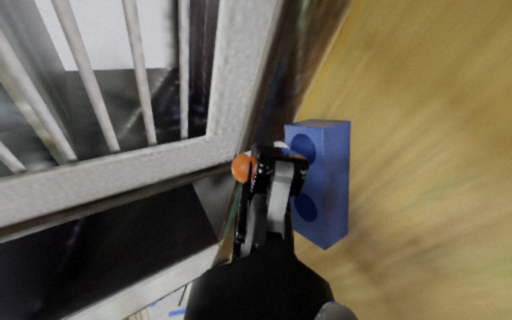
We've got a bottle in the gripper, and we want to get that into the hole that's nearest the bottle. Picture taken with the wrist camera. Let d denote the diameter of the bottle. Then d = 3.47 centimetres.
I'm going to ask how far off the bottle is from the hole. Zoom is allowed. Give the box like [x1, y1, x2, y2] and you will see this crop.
[190, 80, 340, 230]
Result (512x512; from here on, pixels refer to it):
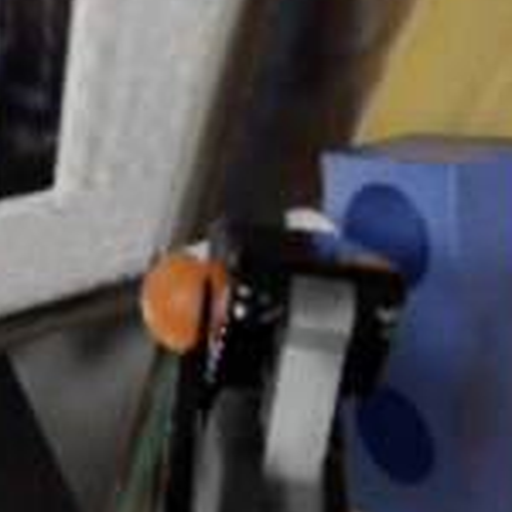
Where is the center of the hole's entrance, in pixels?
[383, 240]
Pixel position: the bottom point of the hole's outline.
[402, 296]
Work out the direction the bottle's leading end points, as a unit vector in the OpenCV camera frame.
[0.80, -0.24, 0.55]
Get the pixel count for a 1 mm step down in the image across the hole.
3.0
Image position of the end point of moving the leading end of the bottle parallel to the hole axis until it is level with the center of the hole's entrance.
[375, 242]
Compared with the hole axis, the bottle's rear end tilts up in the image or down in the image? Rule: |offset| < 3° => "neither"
neither
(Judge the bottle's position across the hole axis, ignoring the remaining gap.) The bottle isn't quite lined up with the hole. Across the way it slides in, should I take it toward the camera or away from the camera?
toward
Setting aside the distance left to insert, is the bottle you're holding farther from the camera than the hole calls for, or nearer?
Farther
